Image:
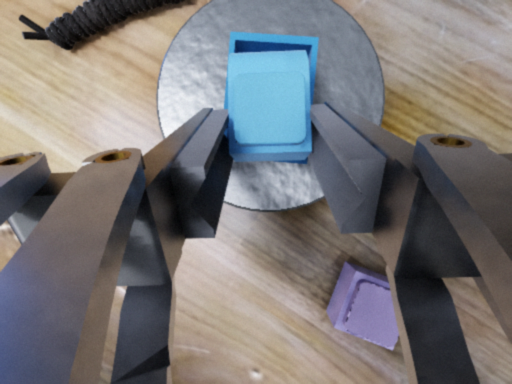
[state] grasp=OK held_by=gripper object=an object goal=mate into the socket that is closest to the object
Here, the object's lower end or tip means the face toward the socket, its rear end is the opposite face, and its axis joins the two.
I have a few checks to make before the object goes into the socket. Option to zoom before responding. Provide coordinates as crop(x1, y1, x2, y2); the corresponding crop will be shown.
crop(130, 0, 390, 260)
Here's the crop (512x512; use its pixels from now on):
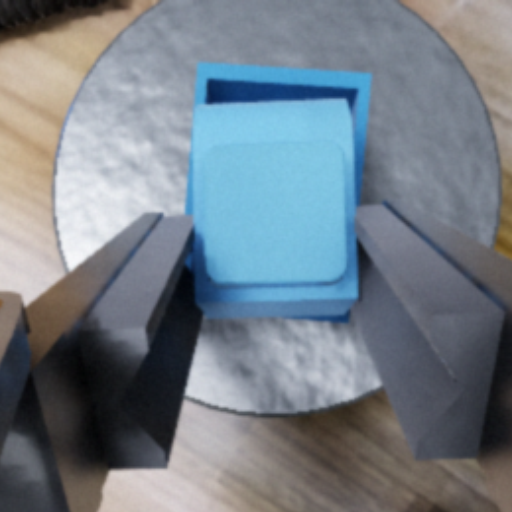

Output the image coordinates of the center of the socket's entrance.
(272, 192)

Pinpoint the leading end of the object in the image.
(272, 215)

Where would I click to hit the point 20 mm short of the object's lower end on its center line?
(273, 177)

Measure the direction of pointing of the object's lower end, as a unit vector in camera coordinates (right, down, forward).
[0.04, 0.05, 1.00]

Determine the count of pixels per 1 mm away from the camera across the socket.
4.1

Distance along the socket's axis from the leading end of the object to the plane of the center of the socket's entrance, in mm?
7.4 mm

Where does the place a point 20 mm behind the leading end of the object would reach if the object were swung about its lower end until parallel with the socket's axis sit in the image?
(273, 184)

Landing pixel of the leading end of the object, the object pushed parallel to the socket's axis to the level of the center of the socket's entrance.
(272, 224)

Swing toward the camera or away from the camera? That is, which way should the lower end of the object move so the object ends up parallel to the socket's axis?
Away

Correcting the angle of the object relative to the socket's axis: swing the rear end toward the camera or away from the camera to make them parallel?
Toward

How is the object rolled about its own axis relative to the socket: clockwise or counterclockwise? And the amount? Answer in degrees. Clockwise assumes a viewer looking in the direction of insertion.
Counterclockwise, 6°

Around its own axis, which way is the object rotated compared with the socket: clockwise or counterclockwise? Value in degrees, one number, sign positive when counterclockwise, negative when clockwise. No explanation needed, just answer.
+6

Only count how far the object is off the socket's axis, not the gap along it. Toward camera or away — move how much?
7.8 mm away from the camera.

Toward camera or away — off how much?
7.8 mm toward the camera.
